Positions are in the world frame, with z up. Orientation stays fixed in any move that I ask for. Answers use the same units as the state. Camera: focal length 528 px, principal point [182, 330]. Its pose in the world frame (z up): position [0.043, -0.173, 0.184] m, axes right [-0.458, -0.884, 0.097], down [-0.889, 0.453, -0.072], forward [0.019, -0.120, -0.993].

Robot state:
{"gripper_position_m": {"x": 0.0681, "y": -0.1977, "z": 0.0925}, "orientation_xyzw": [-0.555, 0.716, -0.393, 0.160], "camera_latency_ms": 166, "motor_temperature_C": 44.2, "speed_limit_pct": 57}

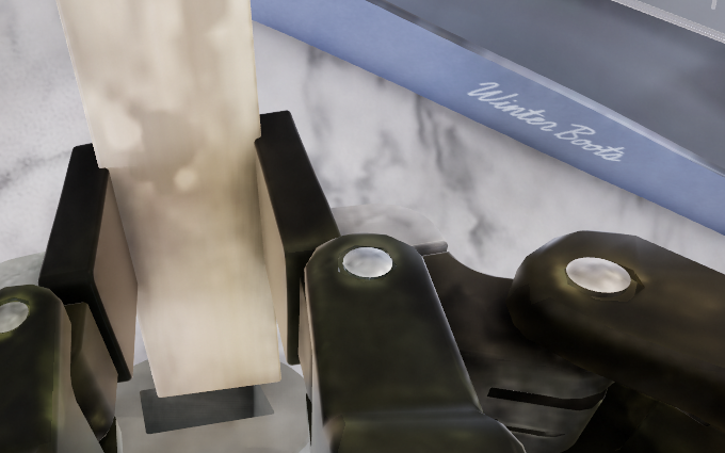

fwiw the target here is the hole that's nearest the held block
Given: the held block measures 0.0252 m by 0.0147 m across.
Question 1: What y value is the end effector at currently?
-0.1977
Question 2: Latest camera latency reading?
166 ms
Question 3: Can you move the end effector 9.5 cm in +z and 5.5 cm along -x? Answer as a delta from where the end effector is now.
{"x": -0.0550, "y": 0.0000, "z": 0.0950}
